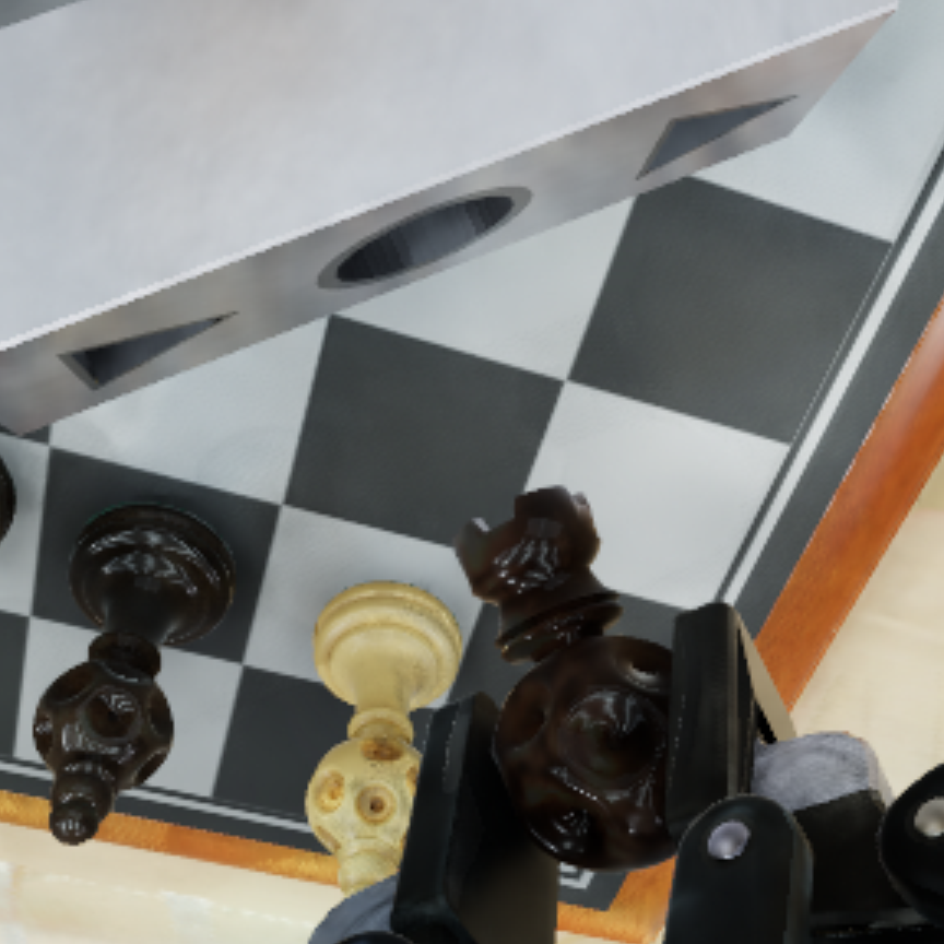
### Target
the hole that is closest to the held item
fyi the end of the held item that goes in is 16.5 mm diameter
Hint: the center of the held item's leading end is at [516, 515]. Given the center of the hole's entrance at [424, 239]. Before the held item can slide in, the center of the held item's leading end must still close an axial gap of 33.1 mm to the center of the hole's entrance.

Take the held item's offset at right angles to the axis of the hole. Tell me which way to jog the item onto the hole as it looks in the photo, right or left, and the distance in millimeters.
Right, 2.6 millimeters

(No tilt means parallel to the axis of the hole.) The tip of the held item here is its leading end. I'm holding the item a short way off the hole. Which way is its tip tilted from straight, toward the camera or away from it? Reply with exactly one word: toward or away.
away

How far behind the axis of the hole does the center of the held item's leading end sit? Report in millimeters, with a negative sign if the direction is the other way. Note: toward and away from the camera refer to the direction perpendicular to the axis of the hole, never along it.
-2.0

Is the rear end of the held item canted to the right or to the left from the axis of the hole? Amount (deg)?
1° left

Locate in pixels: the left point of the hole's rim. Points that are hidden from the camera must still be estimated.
[336, 277]

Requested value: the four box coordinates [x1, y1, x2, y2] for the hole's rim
[335, 195, 513, 281]

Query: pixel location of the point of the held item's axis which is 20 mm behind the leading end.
[580, 671]

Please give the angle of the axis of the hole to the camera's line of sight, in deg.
78

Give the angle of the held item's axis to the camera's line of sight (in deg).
73

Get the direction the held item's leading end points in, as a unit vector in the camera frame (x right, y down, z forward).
[-0.37, -0.92, 0.15]

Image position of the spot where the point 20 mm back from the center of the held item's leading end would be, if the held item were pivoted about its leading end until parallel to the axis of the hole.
[583, 673]

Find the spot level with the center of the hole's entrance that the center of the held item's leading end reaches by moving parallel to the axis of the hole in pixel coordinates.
[402, 245]

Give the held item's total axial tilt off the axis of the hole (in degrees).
15
